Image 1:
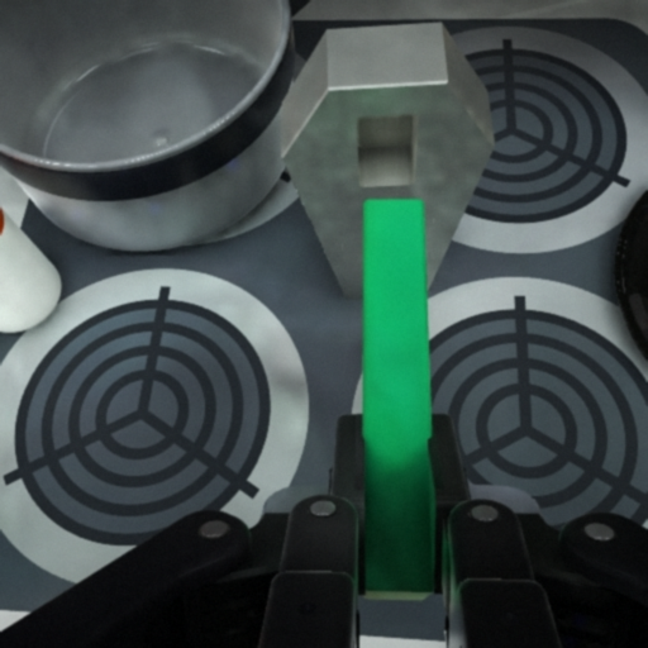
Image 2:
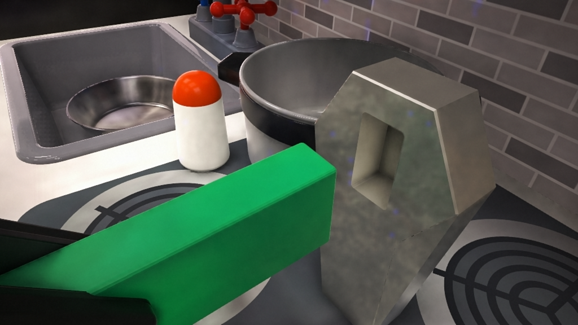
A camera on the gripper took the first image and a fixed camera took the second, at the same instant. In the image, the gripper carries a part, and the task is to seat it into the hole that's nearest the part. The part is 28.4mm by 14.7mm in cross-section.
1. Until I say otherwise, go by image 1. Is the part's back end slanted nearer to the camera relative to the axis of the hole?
no
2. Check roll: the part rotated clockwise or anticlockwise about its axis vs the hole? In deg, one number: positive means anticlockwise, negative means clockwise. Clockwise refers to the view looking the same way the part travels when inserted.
-1
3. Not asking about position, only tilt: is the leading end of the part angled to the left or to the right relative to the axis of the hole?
right
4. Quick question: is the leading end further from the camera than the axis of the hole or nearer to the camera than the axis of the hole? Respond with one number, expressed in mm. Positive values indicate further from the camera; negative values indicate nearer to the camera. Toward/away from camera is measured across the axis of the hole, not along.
0.2
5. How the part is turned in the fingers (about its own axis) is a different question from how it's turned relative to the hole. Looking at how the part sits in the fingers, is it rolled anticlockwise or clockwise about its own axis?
clockwise
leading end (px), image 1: (391, 227)
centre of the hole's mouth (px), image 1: (387, 152)
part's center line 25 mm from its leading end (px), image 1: (392, 315)
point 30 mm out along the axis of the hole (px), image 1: (392, 246)
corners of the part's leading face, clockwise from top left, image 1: (363, 196), (424, 196), (416, 253), (362, 253)
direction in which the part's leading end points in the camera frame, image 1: [0.02, -0.92, 0.39]
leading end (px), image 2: (317, 192)
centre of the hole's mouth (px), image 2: (374, 162)
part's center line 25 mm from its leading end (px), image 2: (240, 233)
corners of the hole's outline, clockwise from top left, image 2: (362, 110), (405, 133), (385, 211), (350, 185)
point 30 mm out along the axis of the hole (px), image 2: (301, 201)
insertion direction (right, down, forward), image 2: [0.78, -0.35, 0.51]
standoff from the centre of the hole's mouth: 23.9 mm
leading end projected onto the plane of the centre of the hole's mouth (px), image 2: (374, 163)
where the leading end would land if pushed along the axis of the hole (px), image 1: (387, 153)
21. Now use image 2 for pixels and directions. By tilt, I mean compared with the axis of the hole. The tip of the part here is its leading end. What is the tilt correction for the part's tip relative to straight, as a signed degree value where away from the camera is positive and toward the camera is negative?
+4°
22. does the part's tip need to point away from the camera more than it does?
yes
